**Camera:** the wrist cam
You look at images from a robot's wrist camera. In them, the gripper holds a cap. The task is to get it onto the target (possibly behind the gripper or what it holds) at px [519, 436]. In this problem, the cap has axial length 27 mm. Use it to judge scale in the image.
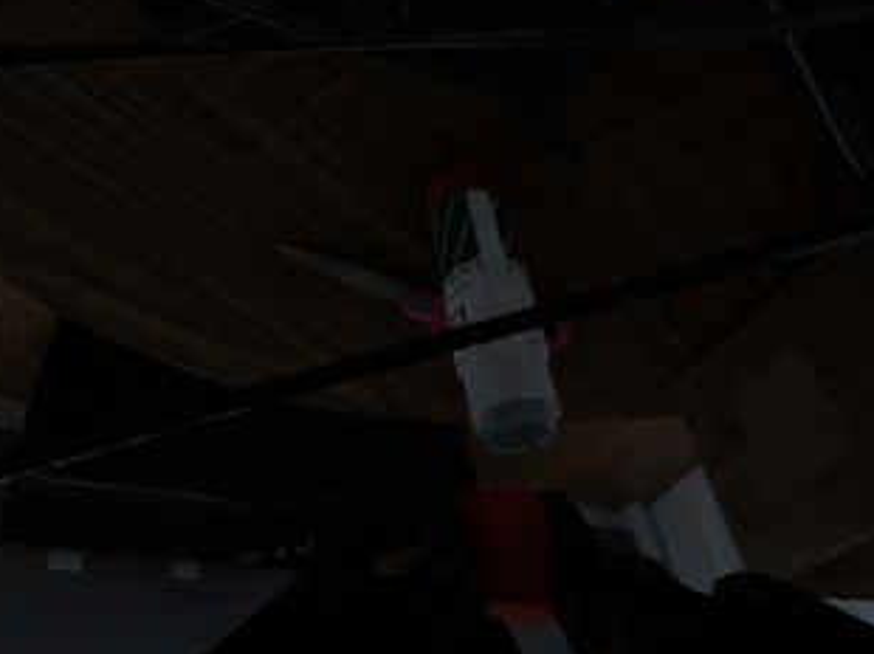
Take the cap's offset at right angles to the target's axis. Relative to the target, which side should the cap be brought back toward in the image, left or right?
Right
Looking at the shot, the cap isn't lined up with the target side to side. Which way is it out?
Left
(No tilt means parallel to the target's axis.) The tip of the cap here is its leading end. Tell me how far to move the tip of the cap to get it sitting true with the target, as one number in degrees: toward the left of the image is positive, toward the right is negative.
4°
